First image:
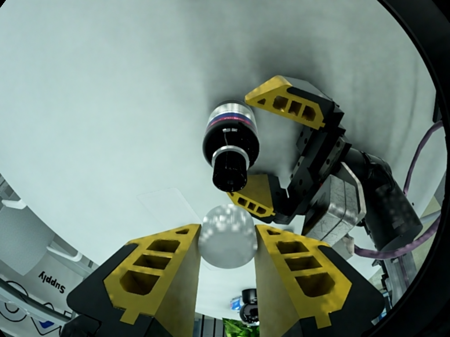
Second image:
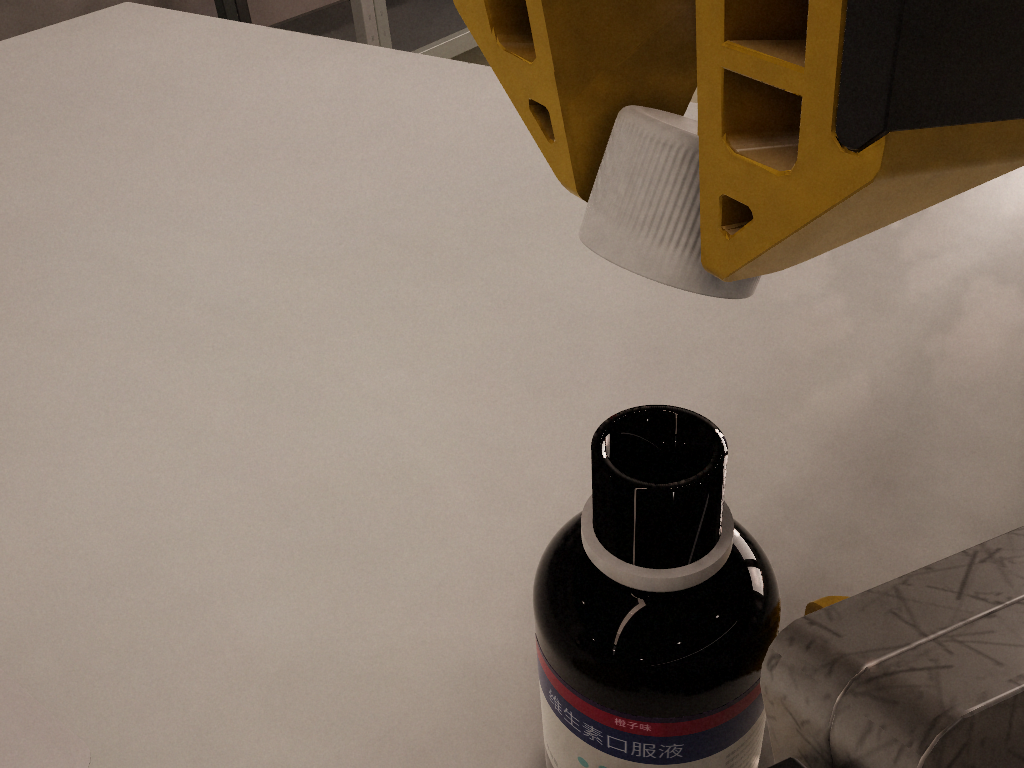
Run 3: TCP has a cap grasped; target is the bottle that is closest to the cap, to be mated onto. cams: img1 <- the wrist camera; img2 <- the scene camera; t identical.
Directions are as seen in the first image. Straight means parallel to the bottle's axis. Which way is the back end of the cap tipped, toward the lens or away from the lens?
Toward the lens
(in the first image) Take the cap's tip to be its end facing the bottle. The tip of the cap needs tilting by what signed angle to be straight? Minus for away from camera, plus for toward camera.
+24°
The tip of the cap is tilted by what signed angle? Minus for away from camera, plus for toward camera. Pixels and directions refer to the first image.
-24°
